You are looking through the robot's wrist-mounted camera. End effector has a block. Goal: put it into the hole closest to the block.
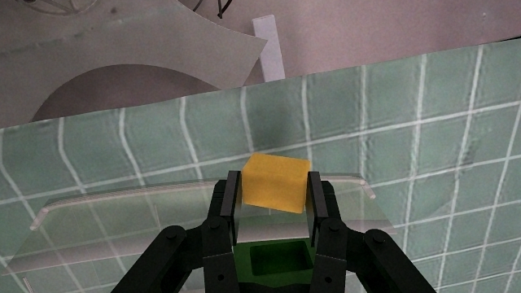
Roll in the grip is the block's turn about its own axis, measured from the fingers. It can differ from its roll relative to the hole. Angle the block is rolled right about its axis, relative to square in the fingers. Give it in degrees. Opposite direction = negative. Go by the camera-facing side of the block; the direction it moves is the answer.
-15
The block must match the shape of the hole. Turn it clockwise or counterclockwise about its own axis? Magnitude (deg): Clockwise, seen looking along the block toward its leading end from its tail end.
24° counterclockwise
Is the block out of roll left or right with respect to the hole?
left
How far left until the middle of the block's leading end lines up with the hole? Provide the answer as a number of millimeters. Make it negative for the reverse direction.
-2
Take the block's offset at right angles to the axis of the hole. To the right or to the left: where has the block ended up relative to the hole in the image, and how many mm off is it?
To the left, 2 mm
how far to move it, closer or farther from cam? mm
closer, 13 mm
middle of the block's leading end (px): (276, 198)
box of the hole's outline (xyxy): [249, 240, 314, 276]
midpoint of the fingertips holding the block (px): (273, 189)
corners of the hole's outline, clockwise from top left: (249, 246), (304, 240), (314, 268), (252, 276)
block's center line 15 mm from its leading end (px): (276, 177)
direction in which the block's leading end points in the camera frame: [0.01, 0.89, 0.46]
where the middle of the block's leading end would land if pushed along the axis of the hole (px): (276, 241)
